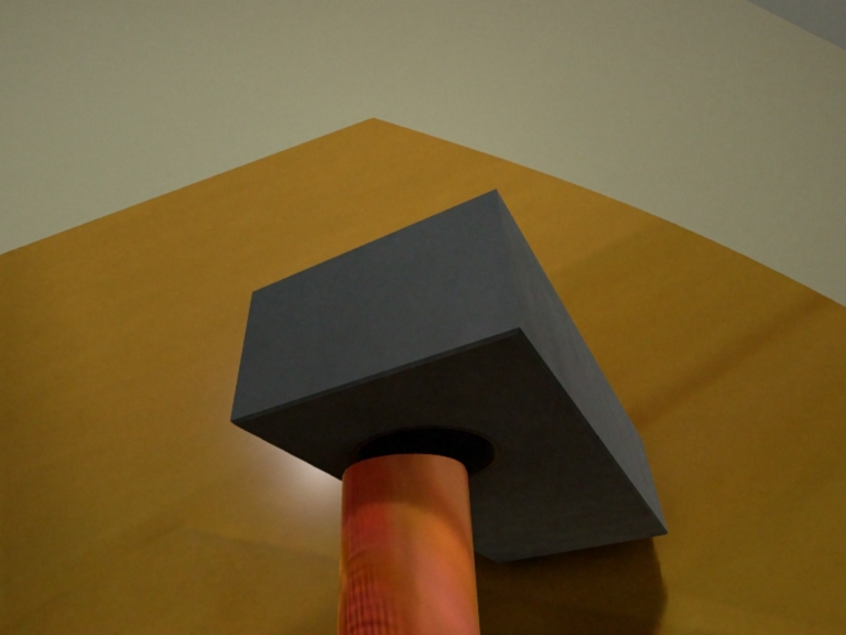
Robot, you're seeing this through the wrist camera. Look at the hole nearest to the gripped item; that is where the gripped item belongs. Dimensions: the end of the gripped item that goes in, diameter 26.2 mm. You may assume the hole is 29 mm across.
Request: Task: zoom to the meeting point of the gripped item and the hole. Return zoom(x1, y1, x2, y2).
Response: zoom(280, 315, 600, 635)
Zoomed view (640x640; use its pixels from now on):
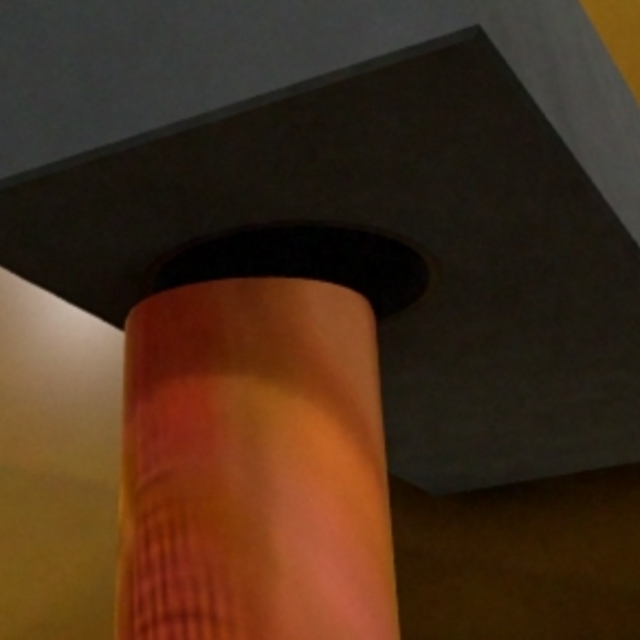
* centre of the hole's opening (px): [291, 286]
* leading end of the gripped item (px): [249, 316]
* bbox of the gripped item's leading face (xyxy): [125, 275, 373, 349]
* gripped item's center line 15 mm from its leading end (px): [254, 468]
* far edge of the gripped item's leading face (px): [252, 349]
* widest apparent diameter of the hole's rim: 278 px
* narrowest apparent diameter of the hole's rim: 110 px
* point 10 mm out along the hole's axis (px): [296, 383]
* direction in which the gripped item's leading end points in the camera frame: [-0.05, -0.85, 0.52]
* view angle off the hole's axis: 67.4°
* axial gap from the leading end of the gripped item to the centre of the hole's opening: 1.9 mm
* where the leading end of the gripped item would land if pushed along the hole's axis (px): [249, 298]
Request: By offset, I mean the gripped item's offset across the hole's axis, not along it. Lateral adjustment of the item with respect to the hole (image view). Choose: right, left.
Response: Right
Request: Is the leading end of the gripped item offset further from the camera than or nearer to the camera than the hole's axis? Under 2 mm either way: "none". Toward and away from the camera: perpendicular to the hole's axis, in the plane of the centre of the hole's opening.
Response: further
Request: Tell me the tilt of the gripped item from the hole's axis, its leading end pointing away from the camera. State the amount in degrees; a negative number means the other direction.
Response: -5.0
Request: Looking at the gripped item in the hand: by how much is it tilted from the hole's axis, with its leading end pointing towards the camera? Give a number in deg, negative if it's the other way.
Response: +5.0
